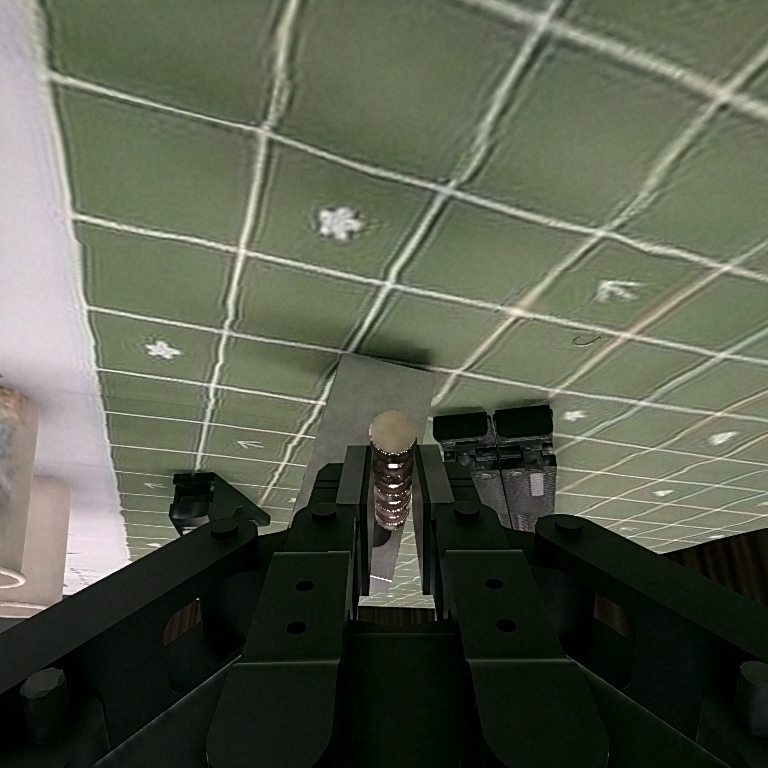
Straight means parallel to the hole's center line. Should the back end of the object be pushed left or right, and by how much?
Right, 3.5°

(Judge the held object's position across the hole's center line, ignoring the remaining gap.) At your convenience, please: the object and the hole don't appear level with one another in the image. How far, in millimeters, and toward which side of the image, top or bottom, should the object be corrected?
Toward the bottom, 3.3 mm

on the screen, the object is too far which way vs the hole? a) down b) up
b

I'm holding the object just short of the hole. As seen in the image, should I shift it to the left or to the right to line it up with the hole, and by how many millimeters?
To the left, 6.2 mm

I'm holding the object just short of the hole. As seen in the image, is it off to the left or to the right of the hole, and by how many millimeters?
To the right, 6.2 mm

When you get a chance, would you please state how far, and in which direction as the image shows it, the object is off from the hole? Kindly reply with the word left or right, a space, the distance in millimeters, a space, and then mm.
right 6.2 mm
